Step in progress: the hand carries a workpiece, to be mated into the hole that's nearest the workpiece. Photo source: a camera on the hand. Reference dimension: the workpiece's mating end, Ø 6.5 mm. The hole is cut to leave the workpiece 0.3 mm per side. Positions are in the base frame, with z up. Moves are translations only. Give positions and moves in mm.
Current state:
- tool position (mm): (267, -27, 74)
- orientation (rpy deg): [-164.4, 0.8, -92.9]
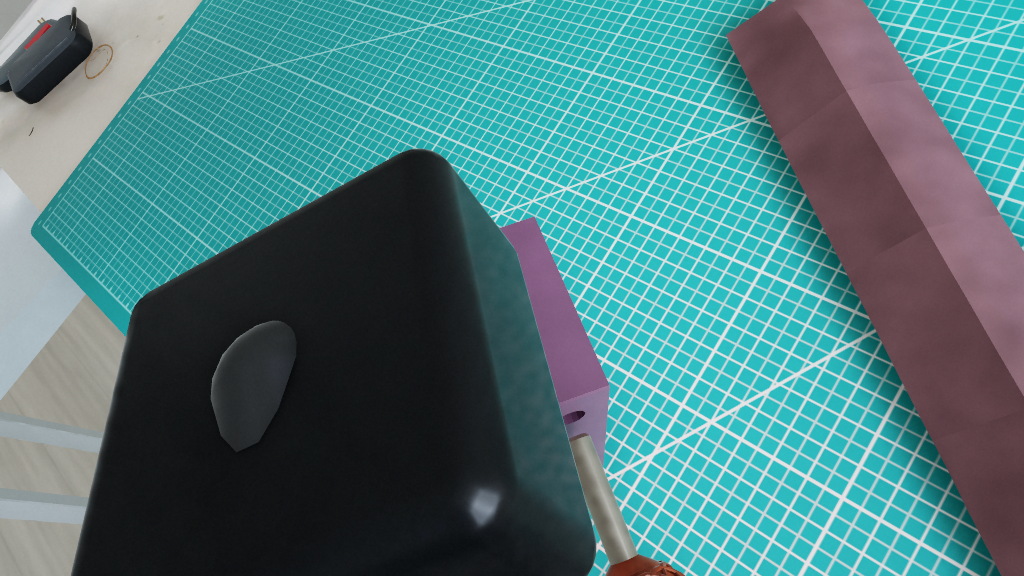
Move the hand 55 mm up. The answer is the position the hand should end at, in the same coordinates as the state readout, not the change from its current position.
(267, -27, 129)
